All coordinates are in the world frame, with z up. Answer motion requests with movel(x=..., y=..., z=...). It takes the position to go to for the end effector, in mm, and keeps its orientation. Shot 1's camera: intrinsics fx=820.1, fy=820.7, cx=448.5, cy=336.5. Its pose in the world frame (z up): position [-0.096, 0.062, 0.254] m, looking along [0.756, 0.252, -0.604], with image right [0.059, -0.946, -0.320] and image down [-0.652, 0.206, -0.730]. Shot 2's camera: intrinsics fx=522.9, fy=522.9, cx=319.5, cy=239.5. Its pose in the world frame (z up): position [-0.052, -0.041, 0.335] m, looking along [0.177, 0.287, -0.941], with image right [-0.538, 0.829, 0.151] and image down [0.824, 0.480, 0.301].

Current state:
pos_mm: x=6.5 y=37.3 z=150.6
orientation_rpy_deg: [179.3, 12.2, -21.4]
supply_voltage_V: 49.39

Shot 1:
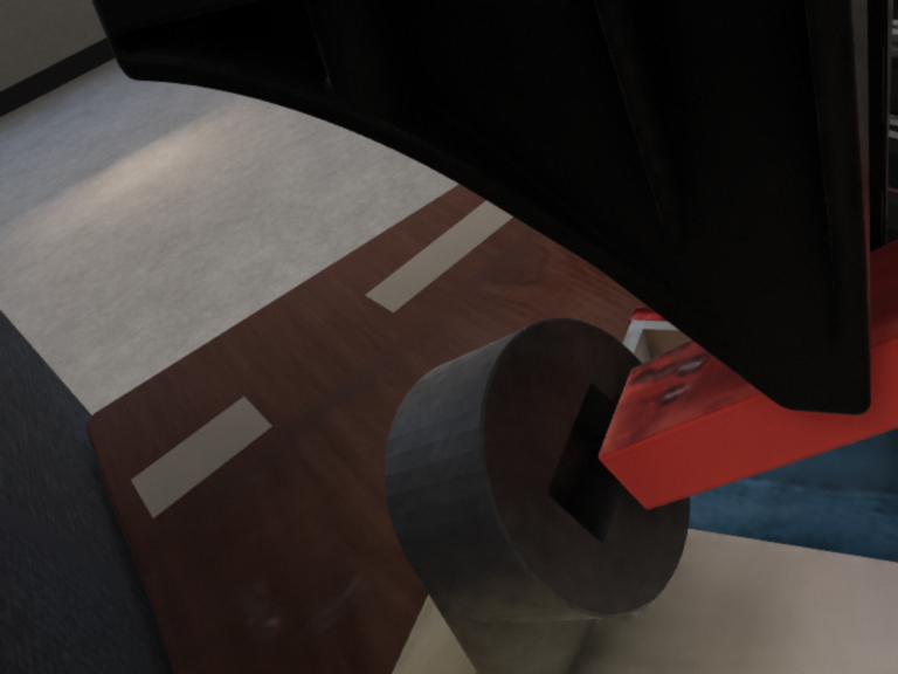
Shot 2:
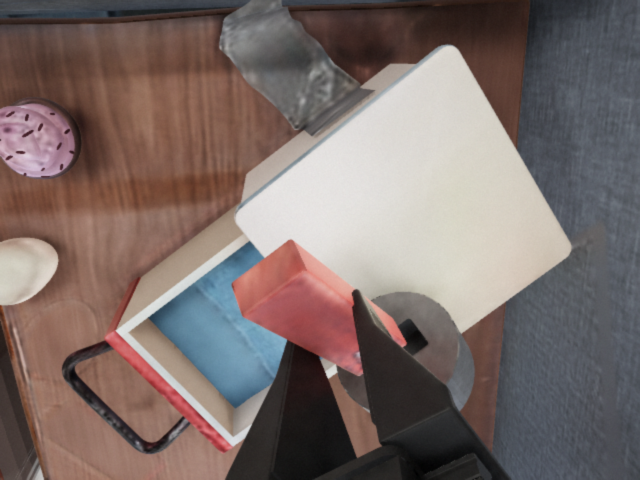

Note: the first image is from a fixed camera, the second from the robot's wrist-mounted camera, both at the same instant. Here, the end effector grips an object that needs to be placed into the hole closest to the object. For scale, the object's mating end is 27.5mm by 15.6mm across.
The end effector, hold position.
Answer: movel(x=6.5, y=37.3, z=150.6)
